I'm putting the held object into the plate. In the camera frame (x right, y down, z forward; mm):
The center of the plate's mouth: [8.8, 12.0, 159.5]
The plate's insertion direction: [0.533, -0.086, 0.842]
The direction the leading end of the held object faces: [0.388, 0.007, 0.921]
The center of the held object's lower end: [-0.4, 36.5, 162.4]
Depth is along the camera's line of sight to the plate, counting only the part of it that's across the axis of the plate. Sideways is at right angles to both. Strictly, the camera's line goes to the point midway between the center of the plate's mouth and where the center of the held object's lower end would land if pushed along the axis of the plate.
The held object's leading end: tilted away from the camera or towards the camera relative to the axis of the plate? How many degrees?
Away, 11°

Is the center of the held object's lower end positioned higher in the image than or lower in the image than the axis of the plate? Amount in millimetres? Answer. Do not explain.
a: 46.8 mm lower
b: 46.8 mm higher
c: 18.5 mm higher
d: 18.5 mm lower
d

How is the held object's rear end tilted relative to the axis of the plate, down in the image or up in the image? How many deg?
Up, 1°

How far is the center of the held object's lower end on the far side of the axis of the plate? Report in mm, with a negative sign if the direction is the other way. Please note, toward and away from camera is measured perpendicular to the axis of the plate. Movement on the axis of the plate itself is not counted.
18.2
